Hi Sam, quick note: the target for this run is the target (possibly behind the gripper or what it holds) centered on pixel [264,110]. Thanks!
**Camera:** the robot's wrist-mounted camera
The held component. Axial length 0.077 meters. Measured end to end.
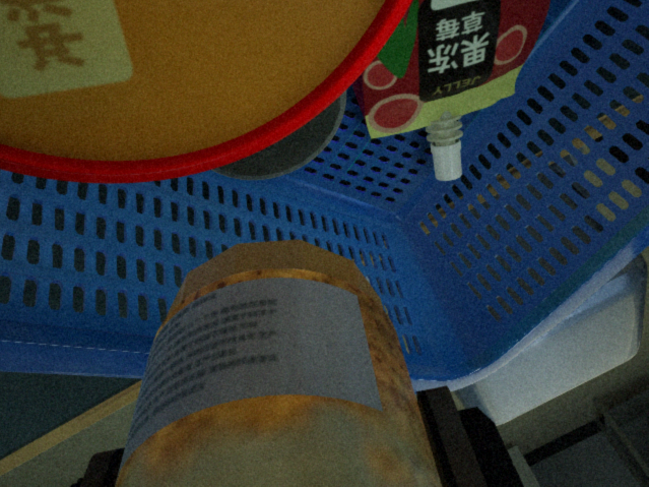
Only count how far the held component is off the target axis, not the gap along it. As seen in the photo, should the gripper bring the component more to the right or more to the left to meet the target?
It should bring it more to the right.

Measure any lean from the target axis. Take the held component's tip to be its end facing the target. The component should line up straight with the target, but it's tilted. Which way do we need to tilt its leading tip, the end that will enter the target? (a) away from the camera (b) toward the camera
b

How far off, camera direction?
10 mm too far from the camera.

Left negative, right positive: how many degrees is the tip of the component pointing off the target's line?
10°
